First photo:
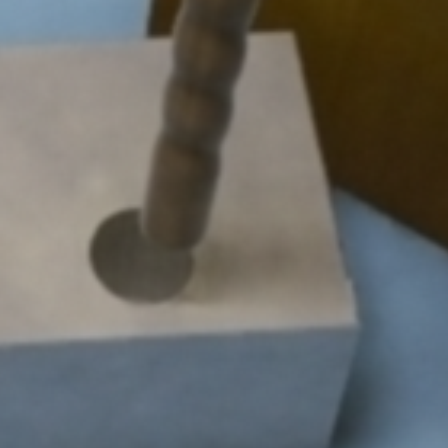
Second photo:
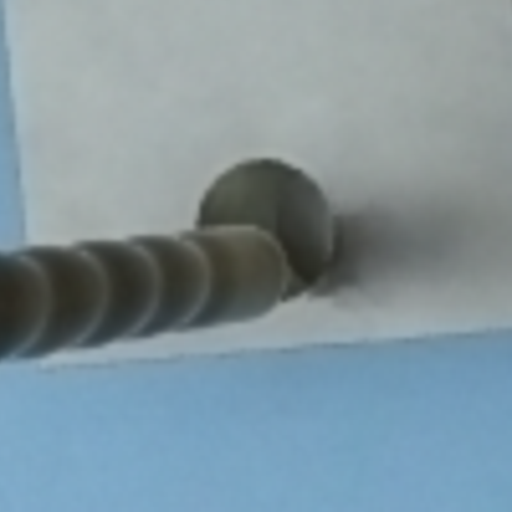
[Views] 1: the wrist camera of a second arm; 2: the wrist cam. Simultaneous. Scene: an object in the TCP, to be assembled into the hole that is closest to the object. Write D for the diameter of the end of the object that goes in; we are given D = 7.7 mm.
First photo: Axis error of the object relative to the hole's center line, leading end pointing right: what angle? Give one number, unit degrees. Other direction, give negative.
-1
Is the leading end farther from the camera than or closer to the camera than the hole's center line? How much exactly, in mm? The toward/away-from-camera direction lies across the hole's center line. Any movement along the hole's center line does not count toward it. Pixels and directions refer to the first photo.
Closer, 2.5 mm
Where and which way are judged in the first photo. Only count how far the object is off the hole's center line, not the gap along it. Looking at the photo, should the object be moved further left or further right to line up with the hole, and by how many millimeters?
Further left, 3.0 mm
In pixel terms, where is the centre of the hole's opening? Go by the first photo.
(141, 255)
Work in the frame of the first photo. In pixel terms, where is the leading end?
(173, 225)
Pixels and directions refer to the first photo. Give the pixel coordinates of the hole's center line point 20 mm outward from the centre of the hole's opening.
(154, 163)
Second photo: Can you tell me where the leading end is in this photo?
(245, 272)
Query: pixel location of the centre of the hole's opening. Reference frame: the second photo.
(264, 231)
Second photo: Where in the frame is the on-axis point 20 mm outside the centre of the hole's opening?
(180, 237)
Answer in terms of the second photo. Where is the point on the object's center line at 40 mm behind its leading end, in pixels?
(65, 296)
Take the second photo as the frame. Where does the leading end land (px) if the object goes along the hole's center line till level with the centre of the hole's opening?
(294, 267)
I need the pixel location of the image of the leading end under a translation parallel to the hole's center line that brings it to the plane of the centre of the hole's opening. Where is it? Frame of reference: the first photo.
(164, 280)
